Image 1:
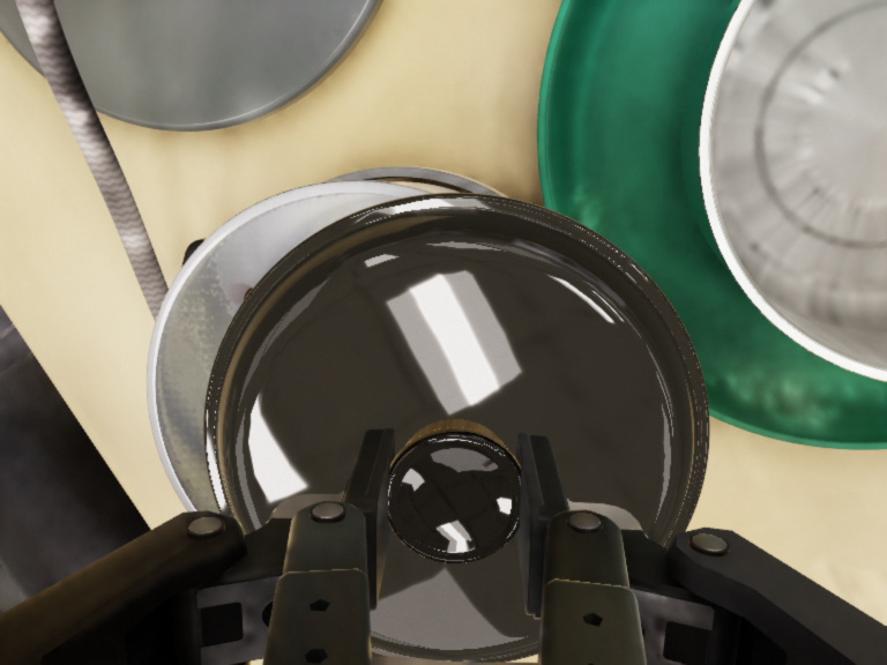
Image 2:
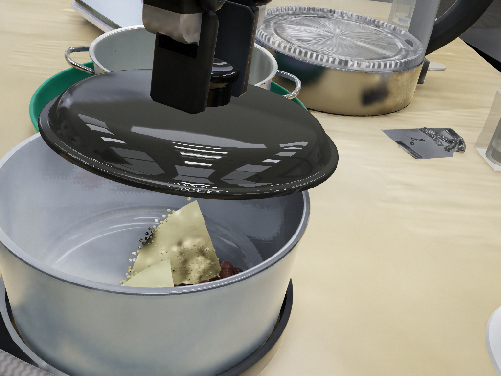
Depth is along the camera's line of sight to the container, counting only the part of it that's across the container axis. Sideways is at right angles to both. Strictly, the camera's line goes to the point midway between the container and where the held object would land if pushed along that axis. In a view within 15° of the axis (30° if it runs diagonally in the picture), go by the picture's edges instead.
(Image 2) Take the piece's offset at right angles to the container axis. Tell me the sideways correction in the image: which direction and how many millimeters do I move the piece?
Left, 14 mm

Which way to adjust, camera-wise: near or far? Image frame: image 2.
Near.

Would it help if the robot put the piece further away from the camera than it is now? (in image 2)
No

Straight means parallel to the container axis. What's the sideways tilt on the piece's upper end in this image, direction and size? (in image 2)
Right, 3°

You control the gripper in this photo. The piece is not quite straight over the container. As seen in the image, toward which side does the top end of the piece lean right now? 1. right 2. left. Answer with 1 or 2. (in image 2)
1

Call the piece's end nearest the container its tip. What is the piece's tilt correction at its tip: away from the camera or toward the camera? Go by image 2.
The tip needs 7° away from the camera.

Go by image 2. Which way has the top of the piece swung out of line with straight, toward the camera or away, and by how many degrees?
Away from the camera, 7°
